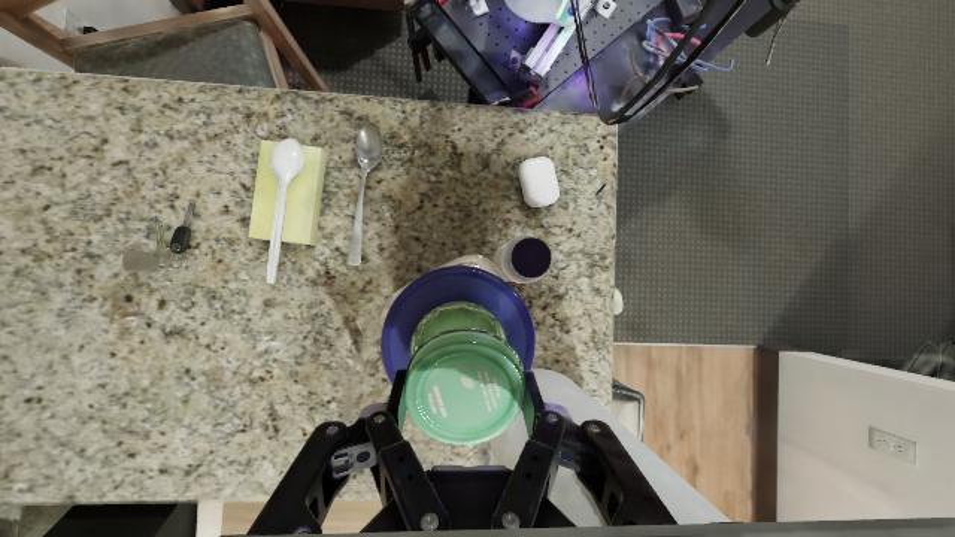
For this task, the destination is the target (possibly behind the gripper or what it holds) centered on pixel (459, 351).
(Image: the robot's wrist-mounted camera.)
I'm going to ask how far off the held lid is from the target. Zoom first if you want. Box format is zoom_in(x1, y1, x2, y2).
zoom_in(350, 280, 570, 500)
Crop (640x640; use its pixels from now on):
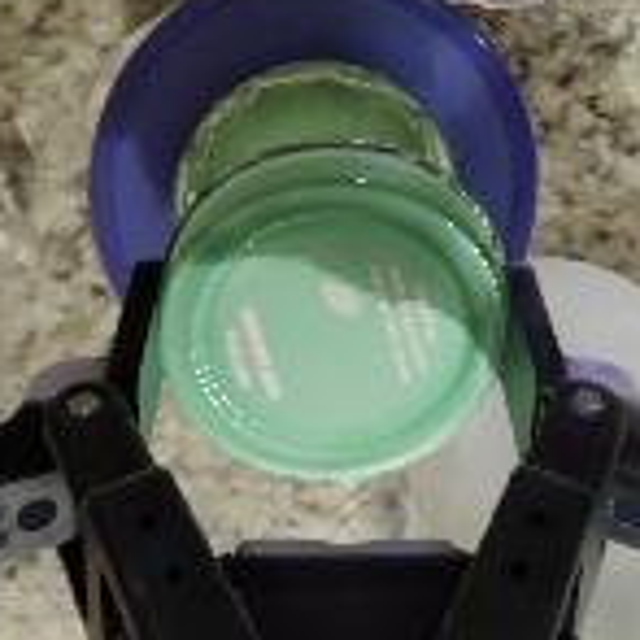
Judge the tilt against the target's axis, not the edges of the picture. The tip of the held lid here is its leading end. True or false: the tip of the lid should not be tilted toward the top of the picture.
True
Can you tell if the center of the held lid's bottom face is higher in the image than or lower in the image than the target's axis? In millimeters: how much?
12.1 mm lower
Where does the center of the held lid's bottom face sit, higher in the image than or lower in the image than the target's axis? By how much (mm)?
12.1 mm lower
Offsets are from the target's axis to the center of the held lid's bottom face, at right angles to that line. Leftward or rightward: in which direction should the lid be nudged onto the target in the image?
Leftward
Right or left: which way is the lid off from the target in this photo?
It's off to the right.
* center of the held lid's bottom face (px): (334, 293)
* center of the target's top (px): (317, 207)
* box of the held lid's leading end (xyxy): [158, 135, 505, 436]
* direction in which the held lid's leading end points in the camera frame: [-0.05, -0.28, 0.96]
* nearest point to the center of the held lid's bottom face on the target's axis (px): (320, 235)
